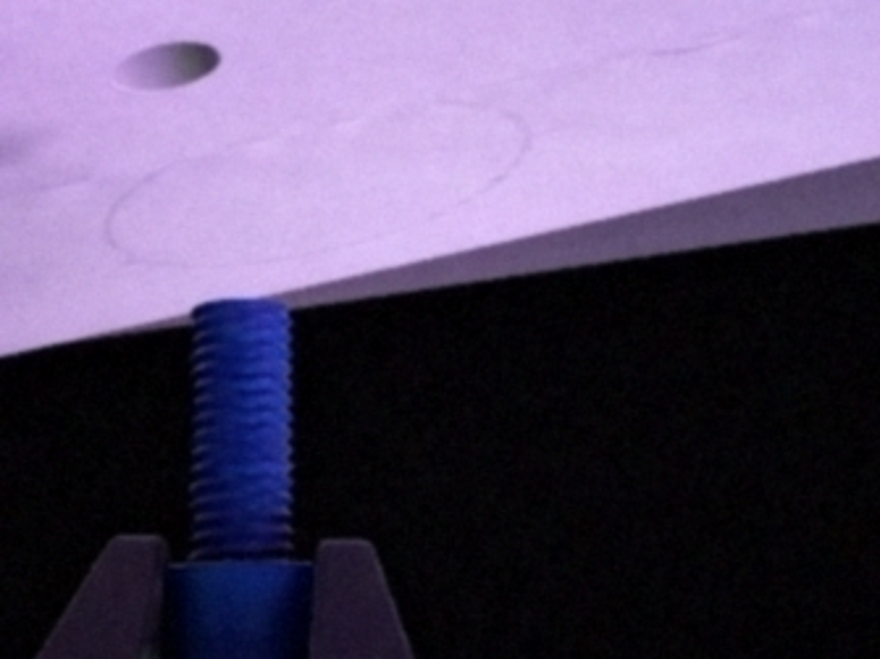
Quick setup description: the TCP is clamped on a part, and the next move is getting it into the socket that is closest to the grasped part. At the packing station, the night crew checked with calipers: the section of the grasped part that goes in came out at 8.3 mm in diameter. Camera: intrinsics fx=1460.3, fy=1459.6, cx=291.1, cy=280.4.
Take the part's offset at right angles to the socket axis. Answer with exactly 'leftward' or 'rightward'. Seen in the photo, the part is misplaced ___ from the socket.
rightward

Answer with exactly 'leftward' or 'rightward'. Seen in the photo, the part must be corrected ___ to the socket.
leftward

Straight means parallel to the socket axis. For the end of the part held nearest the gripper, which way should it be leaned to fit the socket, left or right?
right
